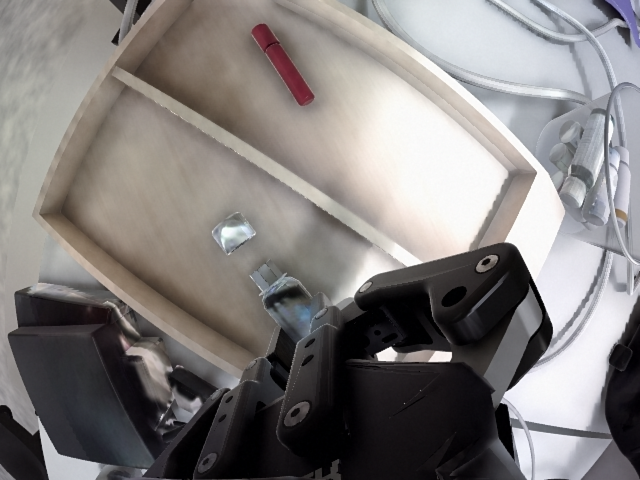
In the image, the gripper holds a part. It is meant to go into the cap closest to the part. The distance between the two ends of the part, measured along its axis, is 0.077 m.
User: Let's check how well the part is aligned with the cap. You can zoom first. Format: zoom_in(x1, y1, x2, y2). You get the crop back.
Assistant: zoom_in(200, 220, 350, 370)
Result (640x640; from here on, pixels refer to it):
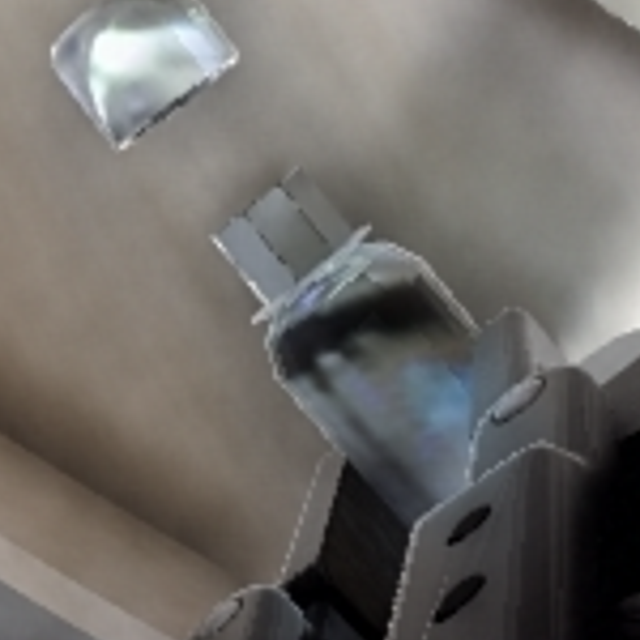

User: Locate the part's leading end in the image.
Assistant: (255, 202)

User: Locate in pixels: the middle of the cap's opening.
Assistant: (178, 102)

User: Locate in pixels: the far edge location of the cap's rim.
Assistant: (180, 106)

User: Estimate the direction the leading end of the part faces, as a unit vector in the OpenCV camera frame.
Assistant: [-0.62, -0.78, -0.06]

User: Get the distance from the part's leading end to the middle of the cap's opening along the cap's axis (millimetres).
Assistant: 14

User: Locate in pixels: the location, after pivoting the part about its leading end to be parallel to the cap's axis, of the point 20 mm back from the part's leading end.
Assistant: (364, 337)

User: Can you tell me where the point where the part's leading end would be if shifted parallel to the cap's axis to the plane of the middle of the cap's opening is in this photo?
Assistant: (178, 103)

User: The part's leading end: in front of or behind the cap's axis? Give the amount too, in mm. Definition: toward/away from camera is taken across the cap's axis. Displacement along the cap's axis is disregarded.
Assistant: Hard to tell from this view: somewhere between 10 mm in front and 19 mm behind. A closer look or another angle would help.

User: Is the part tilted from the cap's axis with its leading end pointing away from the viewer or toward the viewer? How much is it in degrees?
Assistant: 1.2° away

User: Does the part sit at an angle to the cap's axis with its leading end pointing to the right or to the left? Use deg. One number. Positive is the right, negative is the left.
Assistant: -0.4
